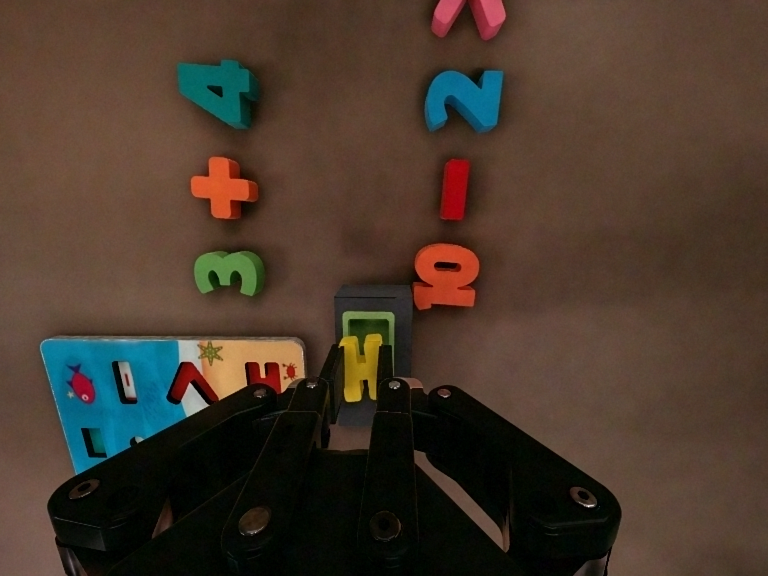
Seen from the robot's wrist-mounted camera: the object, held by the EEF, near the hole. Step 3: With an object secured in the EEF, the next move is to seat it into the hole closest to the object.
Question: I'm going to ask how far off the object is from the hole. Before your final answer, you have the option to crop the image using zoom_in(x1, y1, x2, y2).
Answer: zoom_in(290, 280, 440, 430)
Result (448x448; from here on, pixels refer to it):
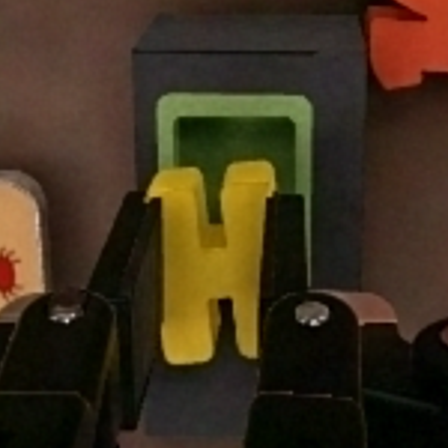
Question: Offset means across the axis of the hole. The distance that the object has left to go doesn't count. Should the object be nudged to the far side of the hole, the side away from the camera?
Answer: No
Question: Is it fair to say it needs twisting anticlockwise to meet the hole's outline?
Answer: No
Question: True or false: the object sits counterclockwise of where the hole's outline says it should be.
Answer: True.
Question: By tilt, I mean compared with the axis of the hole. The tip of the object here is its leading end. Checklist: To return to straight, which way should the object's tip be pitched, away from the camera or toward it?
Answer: The tip should be pitched 6° toward the camera.
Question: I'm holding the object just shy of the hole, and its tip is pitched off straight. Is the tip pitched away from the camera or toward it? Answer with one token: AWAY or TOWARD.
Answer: AWAY
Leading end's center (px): (223, 246)
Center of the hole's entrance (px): (235, 198)
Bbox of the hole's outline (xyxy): [172, 114, 296, 277]
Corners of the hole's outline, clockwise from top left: (172, 114), (296, 116), (295, 277), (176, 275)
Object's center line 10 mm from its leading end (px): (218, 268)
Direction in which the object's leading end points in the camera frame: [0.02, -0.13, 0.99]
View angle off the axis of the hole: 25°
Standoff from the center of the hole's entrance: 3.6 mm
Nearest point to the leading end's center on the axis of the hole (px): (233, 206)
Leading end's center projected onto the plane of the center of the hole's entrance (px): (224, 237)
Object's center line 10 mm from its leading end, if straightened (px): (218, 273)
